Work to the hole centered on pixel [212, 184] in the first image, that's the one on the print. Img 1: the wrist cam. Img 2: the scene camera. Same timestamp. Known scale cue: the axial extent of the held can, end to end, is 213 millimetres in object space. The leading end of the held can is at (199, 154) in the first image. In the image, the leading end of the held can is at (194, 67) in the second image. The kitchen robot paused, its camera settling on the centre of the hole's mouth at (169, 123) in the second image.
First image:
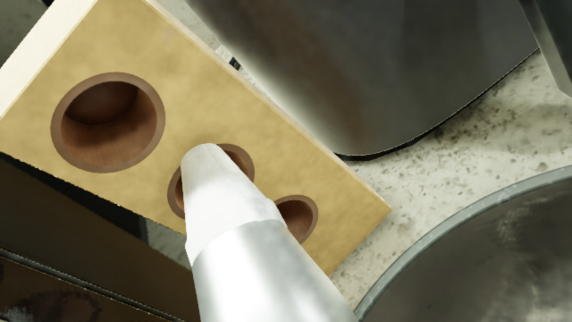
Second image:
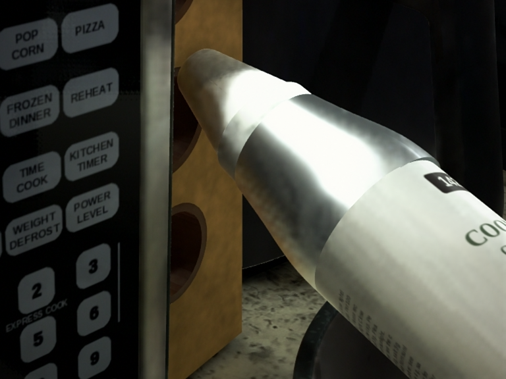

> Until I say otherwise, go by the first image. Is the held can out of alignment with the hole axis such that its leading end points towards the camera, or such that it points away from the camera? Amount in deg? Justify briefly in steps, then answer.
If it were straight, the held can would be seen about 36° from end-on
It's seen about 56° from end-on
Its tail end leans 56 - 36 = 20° away from the camera, so its leading end points towards the camera
So: Towards, 20°
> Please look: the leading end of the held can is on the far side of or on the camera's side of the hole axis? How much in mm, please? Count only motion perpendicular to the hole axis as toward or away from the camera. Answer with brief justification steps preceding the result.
The first image: leading end at (199, 154), hole at (212, 184)
The second image: leading end at (194, 67), hole at (169, 123)
Let g be the gap along the axis, d the offset away from the first image's camera, and s the offset to the right in the first image
s ≈ 2.0 mm
In the first image it looks -13.7 mm out along the axis: 0.64 g + 0.76 d - 0.01 s = -13.7
In the second image it looks -21.3 mm across the axis (down is positive): 0.98 d - 0.17 s = -21.3
Solving: g = 4.0 mm, d = -21.4 mm
So: Camera's side, 21.4 mm
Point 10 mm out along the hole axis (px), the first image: (219, 197)
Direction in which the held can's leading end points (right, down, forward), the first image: [-0.43, -0.76, 0.48]
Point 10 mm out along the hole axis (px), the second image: (191, 130)
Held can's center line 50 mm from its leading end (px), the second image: (288, 149)
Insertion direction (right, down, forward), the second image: [-0.81, -0.29, 0.50]
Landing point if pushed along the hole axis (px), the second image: (185, 64)
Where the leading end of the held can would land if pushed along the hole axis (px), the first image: (197, 149)
